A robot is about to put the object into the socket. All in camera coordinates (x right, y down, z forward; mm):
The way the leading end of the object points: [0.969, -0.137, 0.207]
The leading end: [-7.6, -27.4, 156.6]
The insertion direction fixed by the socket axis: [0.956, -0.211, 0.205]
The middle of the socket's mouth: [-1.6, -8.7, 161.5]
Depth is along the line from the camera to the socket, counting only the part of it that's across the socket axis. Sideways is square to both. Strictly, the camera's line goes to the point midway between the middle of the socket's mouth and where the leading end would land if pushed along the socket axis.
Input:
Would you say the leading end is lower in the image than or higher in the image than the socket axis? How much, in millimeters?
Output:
20 mm higher

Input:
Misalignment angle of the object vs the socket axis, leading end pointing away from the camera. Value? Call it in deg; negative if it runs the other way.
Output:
-0.3

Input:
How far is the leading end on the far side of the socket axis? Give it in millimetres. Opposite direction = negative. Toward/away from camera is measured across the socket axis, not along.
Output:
-2

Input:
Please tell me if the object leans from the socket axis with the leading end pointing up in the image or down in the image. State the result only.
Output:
Down
